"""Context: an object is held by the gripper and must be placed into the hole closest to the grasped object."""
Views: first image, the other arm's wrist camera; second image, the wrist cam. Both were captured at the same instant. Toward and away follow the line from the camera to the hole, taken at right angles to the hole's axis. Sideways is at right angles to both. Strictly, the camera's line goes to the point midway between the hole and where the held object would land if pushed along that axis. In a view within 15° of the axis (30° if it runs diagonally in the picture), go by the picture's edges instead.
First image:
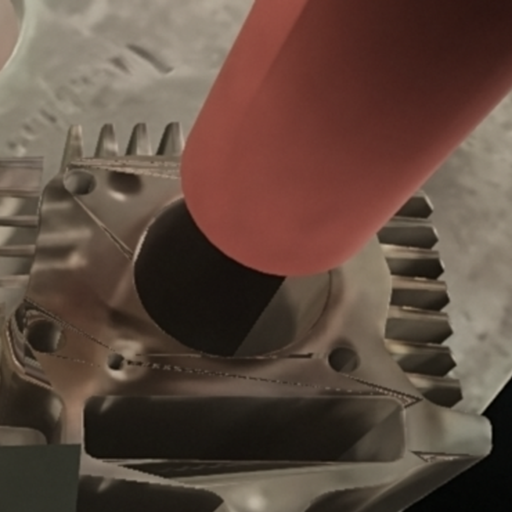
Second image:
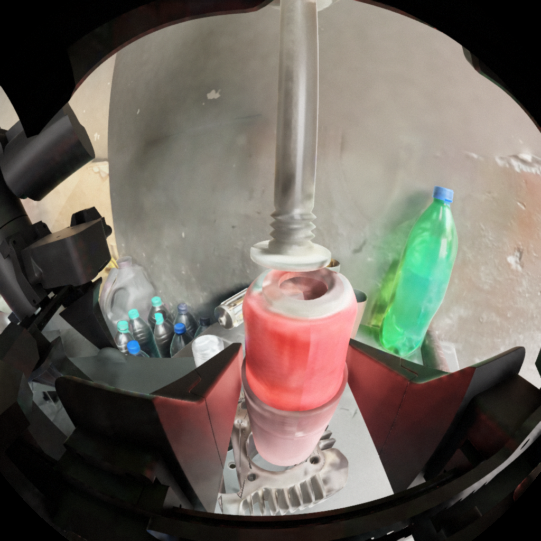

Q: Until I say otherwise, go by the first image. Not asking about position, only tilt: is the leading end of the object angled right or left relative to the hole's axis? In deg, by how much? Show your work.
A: Leading end at x=282, y=180
20 mm back along its center line: x=351, y=81
If it were straight, that would be at x=342, y=75
The difference has a component of 11.1 px right
At about 5.37 px/mm, that's 11.1 / 5.37 = 2.1 mm
Its tail end leans asin(2.1 / 20) = 6° that way, so its leading end points left
So: 6° left
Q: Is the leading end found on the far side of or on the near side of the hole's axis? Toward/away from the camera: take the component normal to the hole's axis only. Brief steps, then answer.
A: The first image: leading end at x=282, y=180, hole at x=231, y=271
The second image: leading end at x=285, y=438, hole at x=276, y=445
Let g be the gap along the axis, d the offset away from the first image's camera, and s the offset to the right in the first image
s ≈ -0.2 mm
In the first image it looks 17.4 mm out along the axis: 0.75 g + 0.66 d = 17.4
In the second image it looks 5.7 mm across the axis (right is positive): 0.99 d - 0.12 s = 5.7
Solving: g = 18.2 mm, d = 5.7 mm
So: far side
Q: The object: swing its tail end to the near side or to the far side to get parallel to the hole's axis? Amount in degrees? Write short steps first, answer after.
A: Leading end at x=282, y=180
20 mm back along its center line: x=351, y=81
If it were straight, that would be at x=342, y=75
The difference has a component of 1.5 px to the near side
At about 4.31 px/mm, that's 1.5 / 4.31 = 0.3 mm
Its tail end leans asin(0.3 / 20) = 1° that way, so its leading end points to the far side
So: 1° to the far side
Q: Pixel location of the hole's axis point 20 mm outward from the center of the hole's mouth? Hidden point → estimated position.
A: x=277, y=191
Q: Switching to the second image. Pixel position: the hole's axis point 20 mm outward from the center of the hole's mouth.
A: x=278, y=436
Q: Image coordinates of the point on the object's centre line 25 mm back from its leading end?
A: x=287, y=427
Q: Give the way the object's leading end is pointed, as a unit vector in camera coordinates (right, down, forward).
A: [0.00, 0.87, 0.50]
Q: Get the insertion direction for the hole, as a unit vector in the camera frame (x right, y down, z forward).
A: [-0.04, 0.91, 0.41]
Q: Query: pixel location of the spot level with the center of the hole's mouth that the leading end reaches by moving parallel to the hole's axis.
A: x=283, y=446
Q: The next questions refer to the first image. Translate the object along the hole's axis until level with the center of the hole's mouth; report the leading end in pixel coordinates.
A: x=240, y=253
